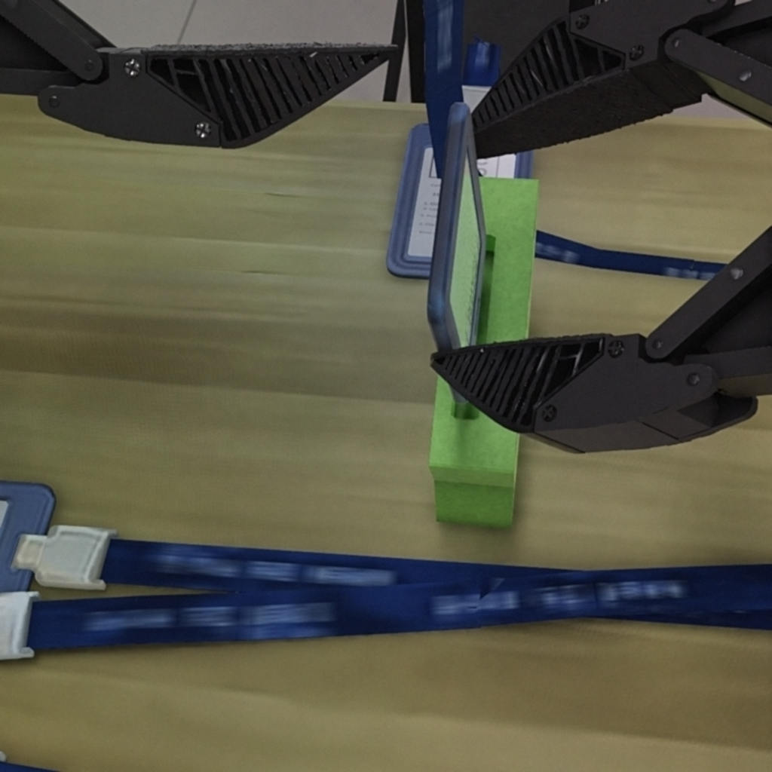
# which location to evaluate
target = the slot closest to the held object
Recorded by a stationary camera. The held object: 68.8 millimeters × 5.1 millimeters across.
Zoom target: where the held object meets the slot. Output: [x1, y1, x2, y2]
[270, 150, 640, 520]
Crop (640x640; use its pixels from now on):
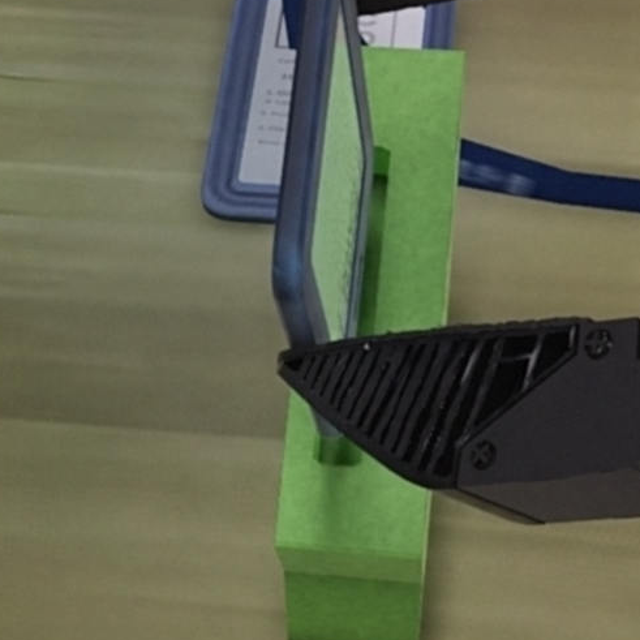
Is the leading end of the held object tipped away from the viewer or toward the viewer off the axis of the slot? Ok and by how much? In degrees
0°
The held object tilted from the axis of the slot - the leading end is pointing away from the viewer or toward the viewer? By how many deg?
0°
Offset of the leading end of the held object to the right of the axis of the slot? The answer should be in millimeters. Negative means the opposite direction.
-0.6
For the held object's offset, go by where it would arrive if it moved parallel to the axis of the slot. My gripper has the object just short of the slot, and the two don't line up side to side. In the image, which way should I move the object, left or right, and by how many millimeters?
Right, 0.6 mm
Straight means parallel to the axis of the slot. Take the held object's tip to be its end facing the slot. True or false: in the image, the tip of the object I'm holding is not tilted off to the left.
True
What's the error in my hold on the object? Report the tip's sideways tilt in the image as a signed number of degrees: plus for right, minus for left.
2°
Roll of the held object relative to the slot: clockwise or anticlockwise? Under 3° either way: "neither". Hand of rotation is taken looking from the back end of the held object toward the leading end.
neither
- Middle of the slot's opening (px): (352, 301)
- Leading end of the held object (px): (348, 296)
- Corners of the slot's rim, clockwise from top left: (344, 144), (391, 146), (361, 467), (312, 463)
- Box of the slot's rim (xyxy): [312, 144, 391, 467]
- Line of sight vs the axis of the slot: 18°
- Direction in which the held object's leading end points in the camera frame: [0.14, 0.25, 0.96]
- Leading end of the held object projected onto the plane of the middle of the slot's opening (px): (349, 300)
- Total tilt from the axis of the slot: 2°
